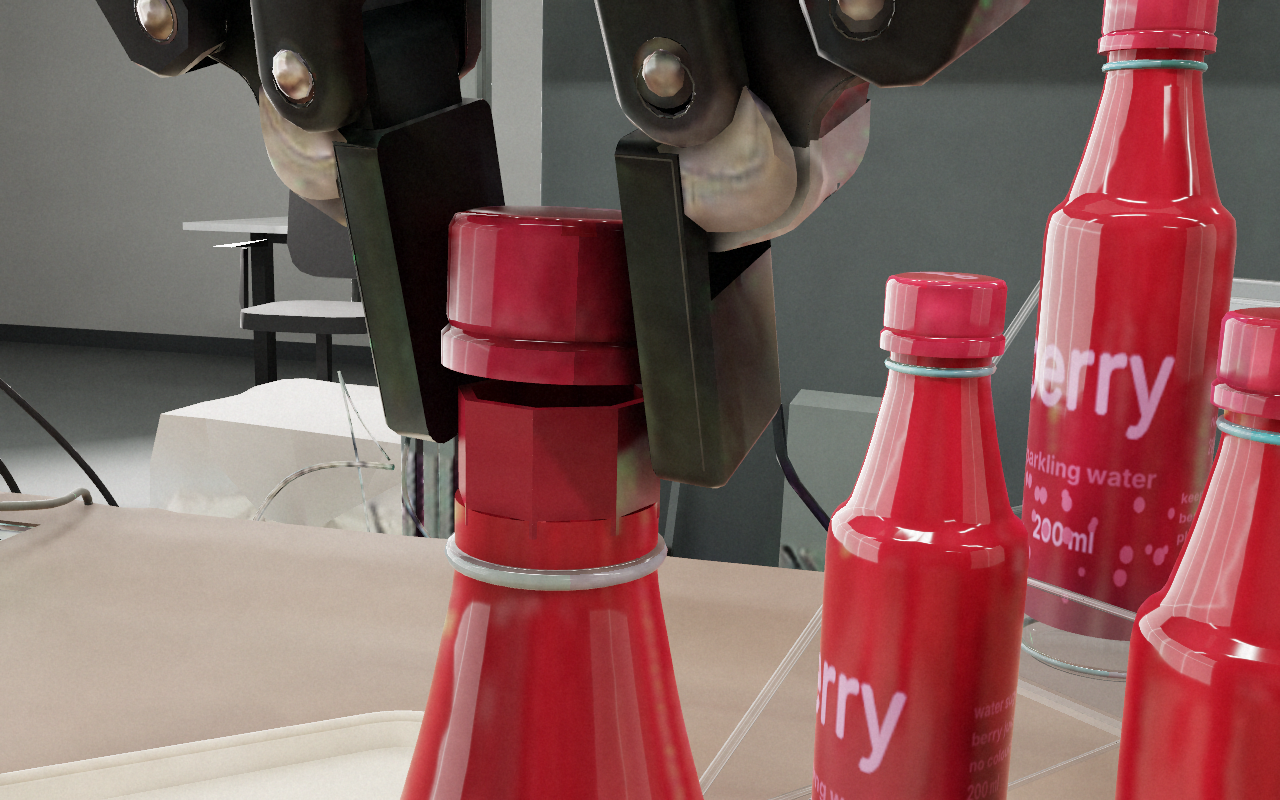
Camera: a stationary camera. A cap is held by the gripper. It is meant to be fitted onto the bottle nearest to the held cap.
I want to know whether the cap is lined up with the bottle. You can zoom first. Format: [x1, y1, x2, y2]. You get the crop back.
[410, 150, 760, 500]
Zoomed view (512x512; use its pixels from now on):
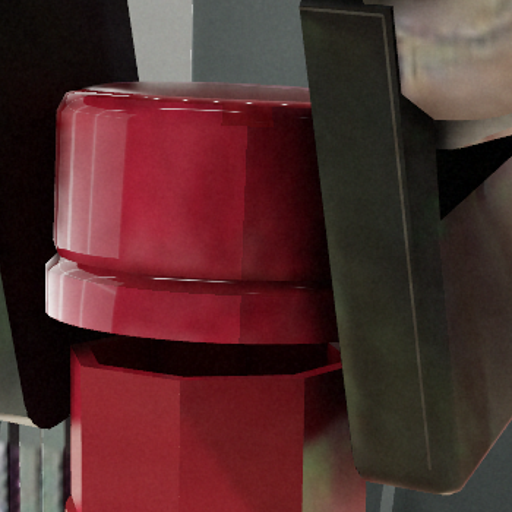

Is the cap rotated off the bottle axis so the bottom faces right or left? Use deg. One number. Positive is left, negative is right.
1.3

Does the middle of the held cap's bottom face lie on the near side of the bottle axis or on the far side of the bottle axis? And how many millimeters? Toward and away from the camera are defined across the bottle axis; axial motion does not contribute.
far side, 1.5 mm

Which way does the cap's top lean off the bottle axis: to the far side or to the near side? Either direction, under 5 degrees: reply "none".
none

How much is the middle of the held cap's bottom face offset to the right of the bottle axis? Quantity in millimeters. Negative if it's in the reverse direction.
0.9

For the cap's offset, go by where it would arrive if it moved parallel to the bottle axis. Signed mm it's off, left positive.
-0.9 mm
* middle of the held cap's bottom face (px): [230, 313]
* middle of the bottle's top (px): [218, 352]
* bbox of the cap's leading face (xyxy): [45, 288, 413, 344]
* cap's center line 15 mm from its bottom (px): [237, 124]
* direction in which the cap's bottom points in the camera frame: [-0.04, 0.98, 0.17]
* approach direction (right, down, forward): [-0.02, 0.98, 0.18]
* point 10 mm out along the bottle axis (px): [219, 226]
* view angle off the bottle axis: 79.9 degrees
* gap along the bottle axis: 2.9 mm
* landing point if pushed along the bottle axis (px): [230, 349]
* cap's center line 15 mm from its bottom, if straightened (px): [232, 124]
